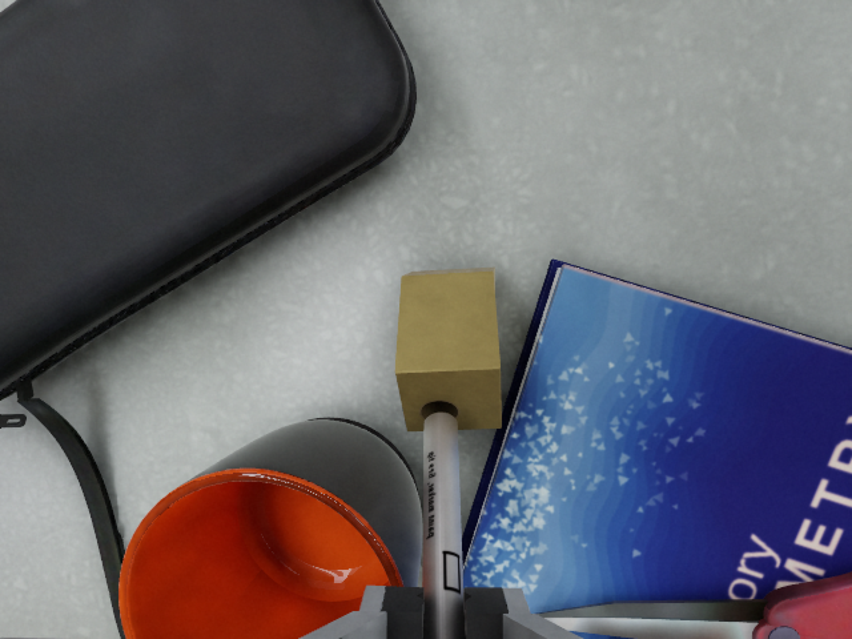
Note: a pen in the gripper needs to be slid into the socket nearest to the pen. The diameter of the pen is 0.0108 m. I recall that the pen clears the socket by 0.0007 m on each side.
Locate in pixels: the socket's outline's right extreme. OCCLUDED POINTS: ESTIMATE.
[458, 412]
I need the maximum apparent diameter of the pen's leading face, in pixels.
33
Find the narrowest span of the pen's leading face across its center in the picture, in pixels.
22
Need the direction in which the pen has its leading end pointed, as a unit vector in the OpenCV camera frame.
[0.01, -0.65, 0.76]
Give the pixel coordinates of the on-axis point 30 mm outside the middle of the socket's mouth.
[438, 495]
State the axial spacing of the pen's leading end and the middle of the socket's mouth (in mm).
3.4
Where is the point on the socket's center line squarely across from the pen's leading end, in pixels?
[439, 420]
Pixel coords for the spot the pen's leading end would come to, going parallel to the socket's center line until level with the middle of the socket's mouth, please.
[440, 412]
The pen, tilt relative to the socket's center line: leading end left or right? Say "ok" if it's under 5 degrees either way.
ok
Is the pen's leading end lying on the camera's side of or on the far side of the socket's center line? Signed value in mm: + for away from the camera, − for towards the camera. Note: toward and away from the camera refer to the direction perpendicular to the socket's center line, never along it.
+0.3
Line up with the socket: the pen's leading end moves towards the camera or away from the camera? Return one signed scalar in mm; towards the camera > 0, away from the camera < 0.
+0.3
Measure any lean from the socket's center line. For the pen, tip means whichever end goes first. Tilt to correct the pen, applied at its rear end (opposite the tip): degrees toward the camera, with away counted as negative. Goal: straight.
-6°
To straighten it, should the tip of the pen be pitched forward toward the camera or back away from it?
The tip should be pitched forward toward the camera.
